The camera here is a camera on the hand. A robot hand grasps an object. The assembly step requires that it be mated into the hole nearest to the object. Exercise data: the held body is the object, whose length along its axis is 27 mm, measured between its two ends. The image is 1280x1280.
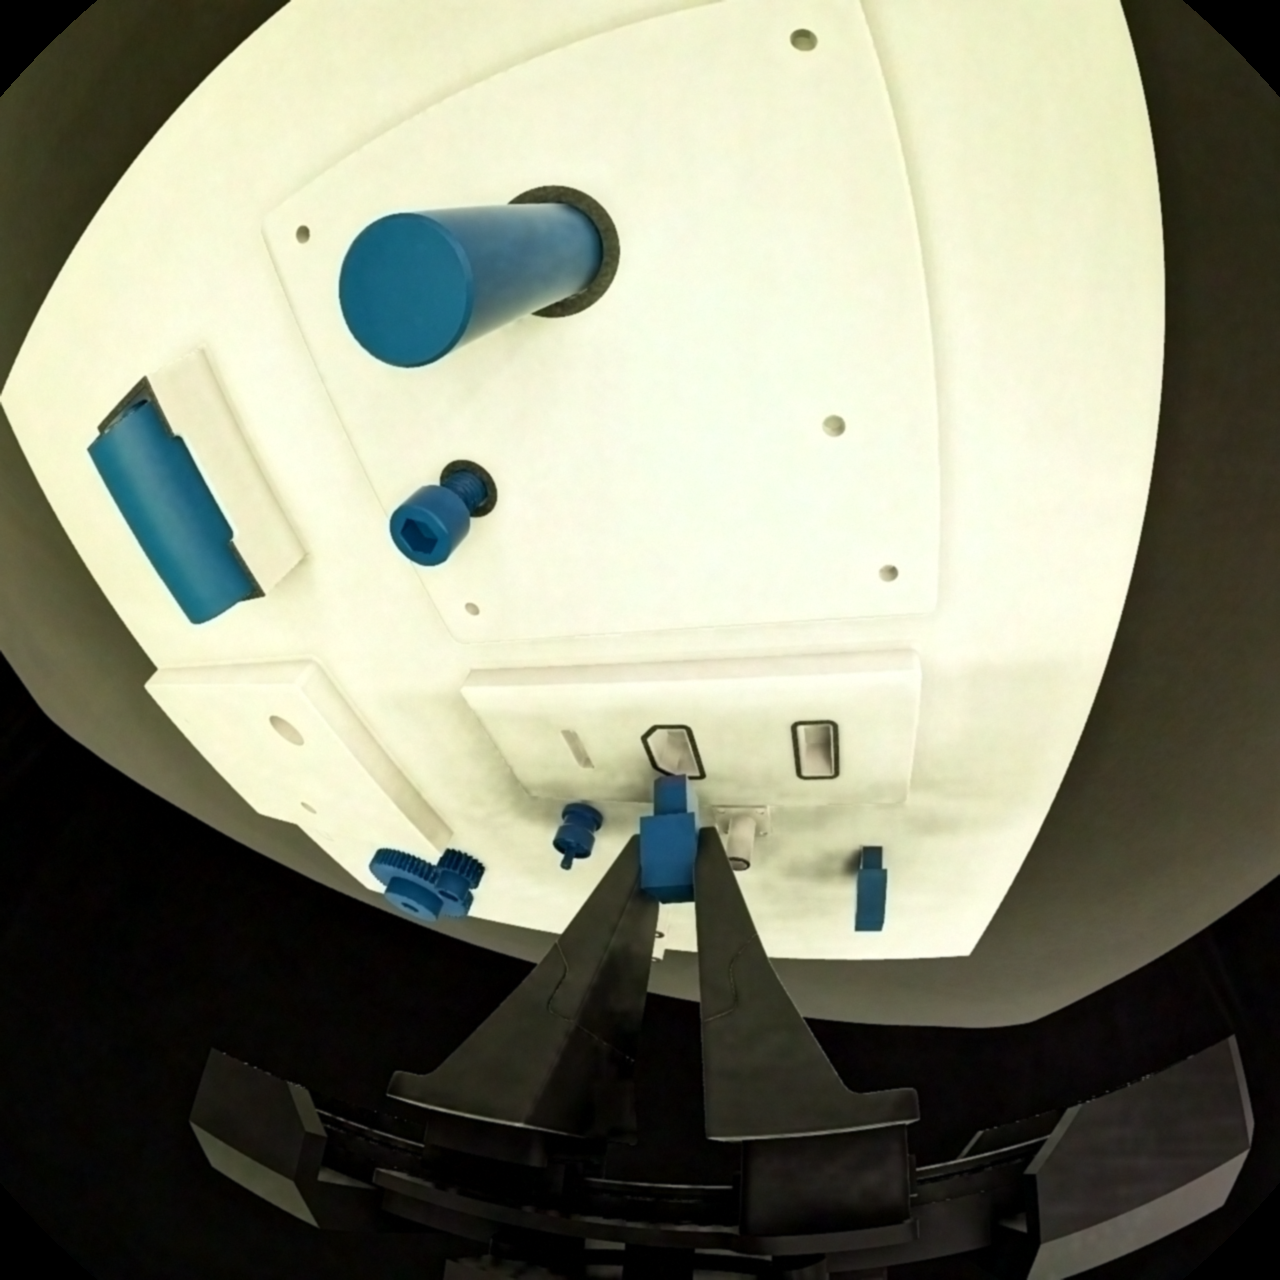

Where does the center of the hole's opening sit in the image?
[672, 753]
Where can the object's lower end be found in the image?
[676, 788]
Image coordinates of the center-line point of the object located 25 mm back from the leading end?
[678, 888]
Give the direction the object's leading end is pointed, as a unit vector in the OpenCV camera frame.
[0.00, -0.80, 0.60]
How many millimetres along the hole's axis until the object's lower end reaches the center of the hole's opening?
12.3 mm
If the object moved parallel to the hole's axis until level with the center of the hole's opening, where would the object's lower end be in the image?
[685, 749]
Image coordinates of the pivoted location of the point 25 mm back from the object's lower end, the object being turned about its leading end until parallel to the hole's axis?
[654, 879]
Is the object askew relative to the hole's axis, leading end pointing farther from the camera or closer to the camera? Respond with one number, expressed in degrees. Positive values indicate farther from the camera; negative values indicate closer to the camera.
-10.7
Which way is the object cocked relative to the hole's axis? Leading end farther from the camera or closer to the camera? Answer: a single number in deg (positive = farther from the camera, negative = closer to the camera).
-10.7
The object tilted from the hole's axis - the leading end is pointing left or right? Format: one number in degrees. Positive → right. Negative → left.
-13.6
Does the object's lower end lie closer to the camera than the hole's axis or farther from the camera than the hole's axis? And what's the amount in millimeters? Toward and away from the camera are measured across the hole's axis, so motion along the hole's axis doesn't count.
Closer, 3.0 mm
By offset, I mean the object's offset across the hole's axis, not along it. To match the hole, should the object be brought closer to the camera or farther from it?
Farther
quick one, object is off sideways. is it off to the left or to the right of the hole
to the right
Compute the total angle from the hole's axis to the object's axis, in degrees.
17.3 degrees
